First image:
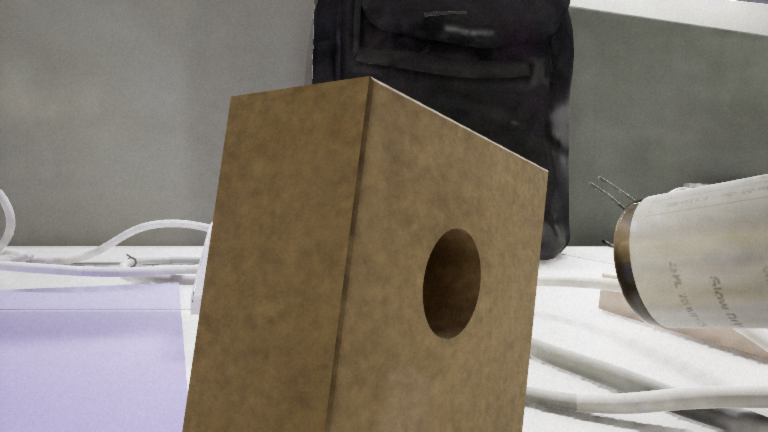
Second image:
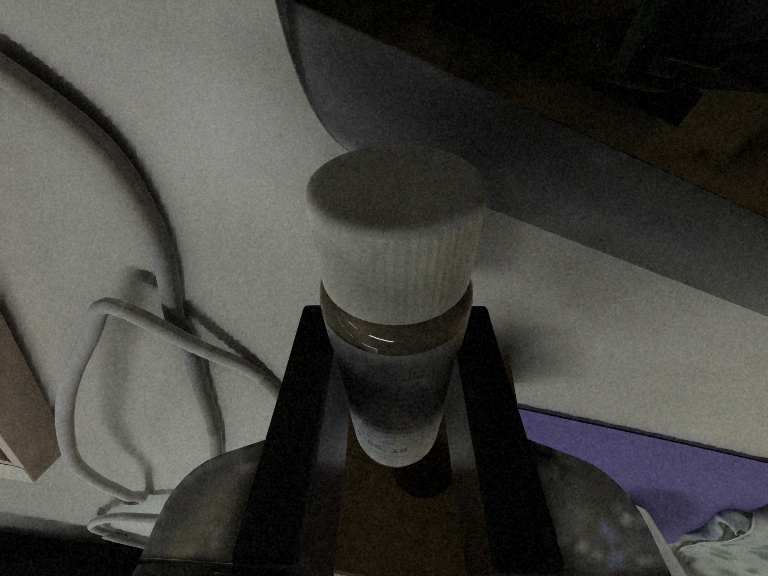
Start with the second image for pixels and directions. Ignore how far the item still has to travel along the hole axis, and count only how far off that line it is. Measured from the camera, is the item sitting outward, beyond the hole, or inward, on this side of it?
Inward

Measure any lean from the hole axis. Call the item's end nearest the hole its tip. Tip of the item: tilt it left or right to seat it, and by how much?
Right by 8°

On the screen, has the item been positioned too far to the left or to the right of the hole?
It has been positioned too far to the left.

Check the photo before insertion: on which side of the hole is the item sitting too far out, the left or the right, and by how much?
The left, 4 mm

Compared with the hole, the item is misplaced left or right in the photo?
Left

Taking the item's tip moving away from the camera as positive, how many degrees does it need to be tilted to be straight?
-16°

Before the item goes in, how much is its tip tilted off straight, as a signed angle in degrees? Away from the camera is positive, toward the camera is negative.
+16°
